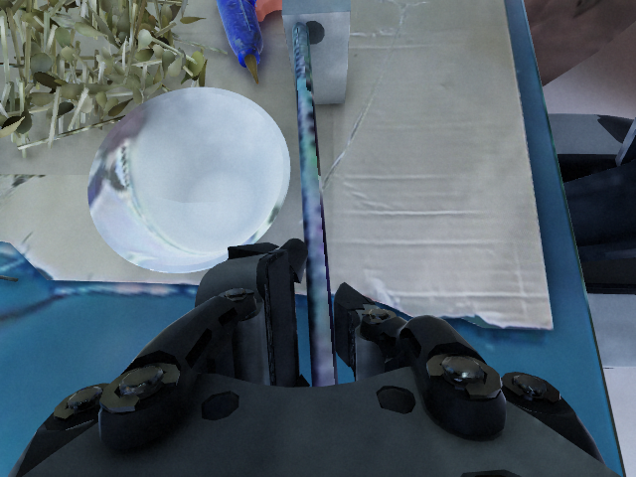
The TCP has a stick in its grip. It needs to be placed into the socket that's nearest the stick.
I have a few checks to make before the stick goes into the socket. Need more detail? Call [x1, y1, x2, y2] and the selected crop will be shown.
[240, 0, 340, 100]
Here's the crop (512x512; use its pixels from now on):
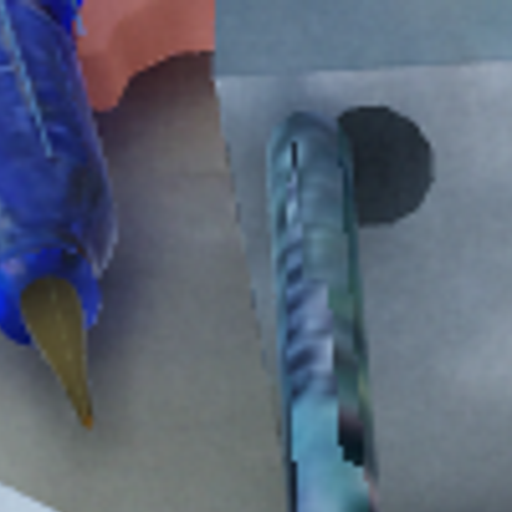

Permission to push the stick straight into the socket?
Not yet. Tilt the stick's tail end 4° left and 3° away from the camera, pivoting on its leading end. Move the stick 7.6 mm right and 1.9 mm away from the camera. Then guide it straight in.

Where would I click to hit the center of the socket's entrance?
[372, 168]

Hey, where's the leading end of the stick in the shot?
[309, 155]

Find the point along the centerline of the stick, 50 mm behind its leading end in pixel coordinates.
[332, 488]

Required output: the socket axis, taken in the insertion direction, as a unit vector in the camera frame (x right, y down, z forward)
[0.00, -0.97, 0.24]

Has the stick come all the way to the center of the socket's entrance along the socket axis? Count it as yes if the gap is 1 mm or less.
Yes

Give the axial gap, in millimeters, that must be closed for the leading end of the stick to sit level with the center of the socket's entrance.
0.7 mm

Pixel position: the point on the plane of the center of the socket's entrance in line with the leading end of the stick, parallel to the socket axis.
[309, 150]

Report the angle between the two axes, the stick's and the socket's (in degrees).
4°
